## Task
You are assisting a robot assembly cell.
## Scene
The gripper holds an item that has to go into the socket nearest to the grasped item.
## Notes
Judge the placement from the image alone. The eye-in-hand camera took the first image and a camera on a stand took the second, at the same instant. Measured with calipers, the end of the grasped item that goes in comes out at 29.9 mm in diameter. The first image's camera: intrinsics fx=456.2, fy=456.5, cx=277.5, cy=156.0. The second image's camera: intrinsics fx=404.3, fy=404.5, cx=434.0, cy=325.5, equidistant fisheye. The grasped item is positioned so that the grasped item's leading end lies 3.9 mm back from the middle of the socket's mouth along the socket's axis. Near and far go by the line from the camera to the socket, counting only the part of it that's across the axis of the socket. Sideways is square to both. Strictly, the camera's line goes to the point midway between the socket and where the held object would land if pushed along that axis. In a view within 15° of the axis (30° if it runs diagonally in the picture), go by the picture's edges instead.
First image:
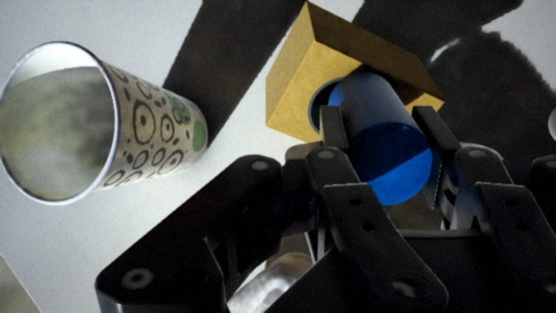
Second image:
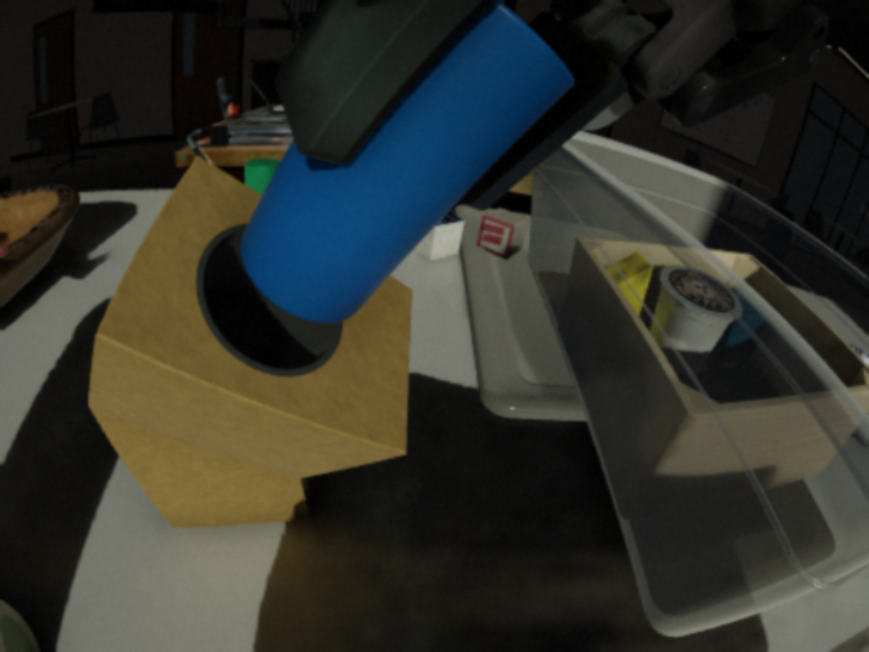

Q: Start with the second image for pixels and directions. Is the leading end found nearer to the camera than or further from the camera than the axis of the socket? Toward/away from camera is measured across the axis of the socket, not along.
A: further
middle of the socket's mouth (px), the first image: (345, 111)
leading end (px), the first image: (361, 105)
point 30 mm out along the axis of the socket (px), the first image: (356, 149)
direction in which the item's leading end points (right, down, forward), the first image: [0.02, -0.43, 0.90]
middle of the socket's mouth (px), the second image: (275, 294)
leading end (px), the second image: (304, 265)
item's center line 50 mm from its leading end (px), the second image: (462, 66)
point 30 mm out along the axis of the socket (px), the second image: (368, 210)
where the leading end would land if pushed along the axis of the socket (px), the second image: (295, 274)
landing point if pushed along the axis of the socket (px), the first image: (360, 100)
